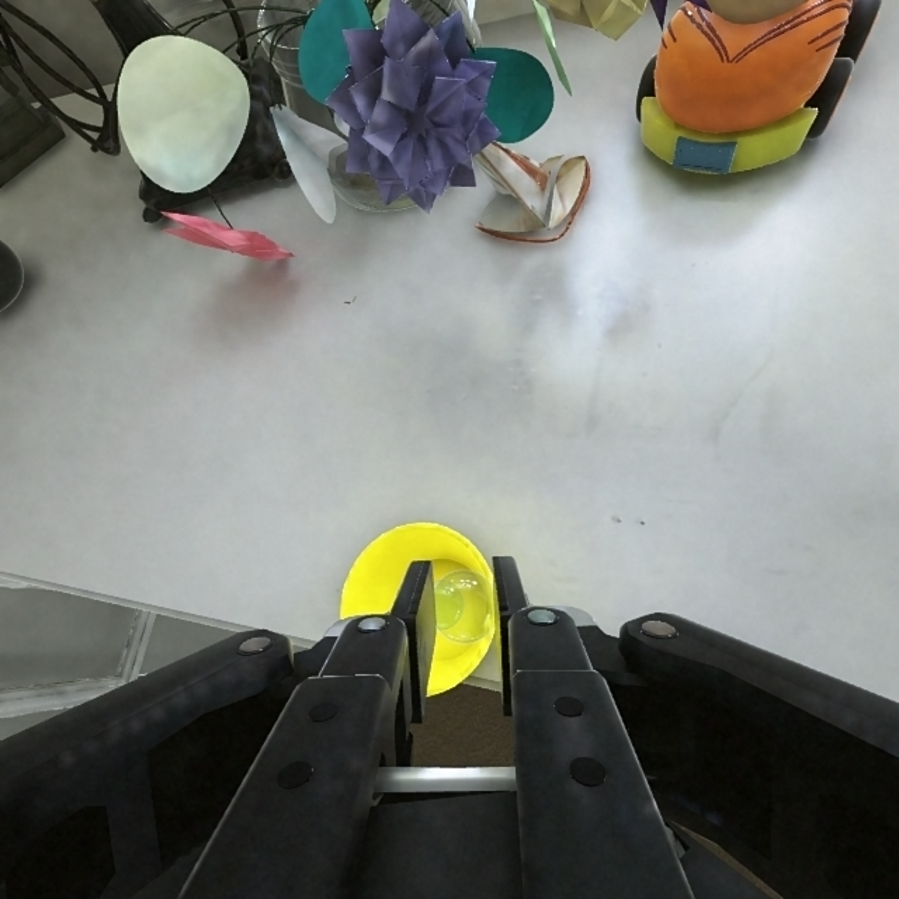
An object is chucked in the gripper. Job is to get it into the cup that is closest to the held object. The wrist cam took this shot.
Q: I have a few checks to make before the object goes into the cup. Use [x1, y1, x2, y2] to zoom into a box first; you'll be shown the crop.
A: [210, 360, 730, 880]
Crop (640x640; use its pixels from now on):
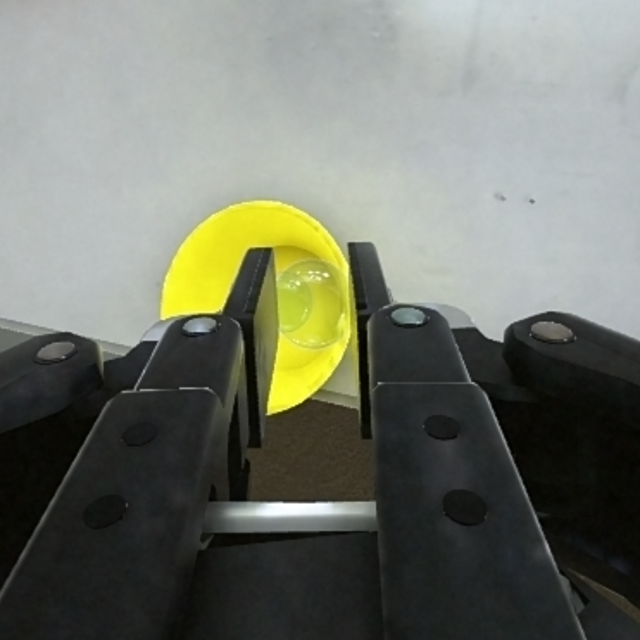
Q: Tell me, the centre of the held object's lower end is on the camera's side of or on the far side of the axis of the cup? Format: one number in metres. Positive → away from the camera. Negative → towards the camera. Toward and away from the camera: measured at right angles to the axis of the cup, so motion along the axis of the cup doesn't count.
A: -0.0256
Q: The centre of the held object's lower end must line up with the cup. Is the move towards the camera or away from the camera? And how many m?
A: 0.0256 m away
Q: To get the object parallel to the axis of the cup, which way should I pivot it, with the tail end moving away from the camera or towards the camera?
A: away
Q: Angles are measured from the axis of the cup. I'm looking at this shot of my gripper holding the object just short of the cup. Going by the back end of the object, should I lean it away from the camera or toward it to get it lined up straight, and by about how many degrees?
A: Away from the camera, 13°
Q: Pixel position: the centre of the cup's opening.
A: (252, 301)
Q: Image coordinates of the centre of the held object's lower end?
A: (313, 302)
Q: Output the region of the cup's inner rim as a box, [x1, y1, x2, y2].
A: [166, 207, 344, 406]
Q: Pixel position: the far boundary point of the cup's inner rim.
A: (167, 289)
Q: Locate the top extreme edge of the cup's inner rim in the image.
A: (266, 207)
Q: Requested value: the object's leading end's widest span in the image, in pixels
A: 89
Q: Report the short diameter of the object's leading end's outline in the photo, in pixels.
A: 85
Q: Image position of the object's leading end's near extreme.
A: (356, 306)
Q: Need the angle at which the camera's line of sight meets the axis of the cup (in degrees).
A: 20
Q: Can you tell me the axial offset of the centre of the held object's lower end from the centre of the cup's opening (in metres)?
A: 0.0306
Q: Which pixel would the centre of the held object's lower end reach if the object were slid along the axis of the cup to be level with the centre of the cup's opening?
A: (339, 306)
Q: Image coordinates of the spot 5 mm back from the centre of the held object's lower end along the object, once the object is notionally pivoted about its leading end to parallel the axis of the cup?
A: (308, 301)
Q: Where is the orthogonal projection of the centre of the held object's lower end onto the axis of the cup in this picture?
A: (209, 296)
